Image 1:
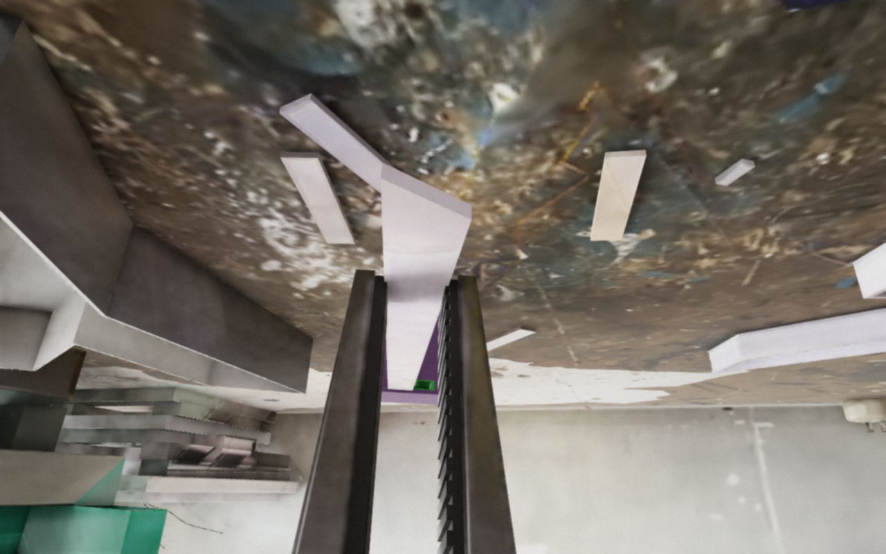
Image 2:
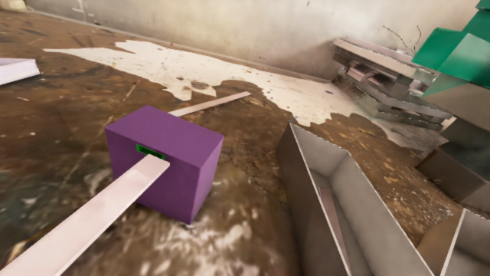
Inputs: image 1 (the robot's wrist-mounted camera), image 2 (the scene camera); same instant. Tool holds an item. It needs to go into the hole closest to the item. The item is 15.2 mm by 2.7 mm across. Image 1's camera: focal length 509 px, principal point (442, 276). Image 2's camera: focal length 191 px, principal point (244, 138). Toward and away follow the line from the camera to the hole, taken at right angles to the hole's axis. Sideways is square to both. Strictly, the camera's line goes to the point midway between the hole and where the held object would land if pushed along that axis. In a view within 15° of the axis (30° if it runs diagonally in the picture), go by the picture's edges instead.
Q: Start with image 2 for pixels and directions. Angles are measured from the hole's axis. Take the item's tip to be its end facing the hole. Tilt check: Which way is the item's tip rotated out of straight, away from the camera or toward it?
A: The tip is rotated 2.4° away from the camera.

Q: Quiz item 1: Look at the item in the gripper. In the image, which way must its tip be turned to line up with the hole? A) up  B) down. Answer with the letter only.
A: A

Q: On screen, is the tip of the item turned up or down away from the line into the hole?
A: down

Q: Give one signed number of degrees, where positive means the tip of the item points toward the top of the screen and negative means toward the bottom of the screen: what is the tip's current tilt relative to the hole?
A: -1.5

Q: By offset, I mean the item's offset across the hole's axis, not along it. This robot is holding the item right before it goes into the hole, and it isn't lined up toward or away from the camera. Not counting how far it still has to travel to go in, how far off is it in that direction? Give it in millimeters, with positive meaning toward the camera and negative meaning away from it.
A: +8.2 mm

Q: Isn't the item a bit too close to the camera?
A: Yes

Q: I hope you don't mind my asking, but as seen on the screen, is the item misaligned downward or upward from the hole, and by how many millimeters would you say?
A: Downward, 7.1 mm
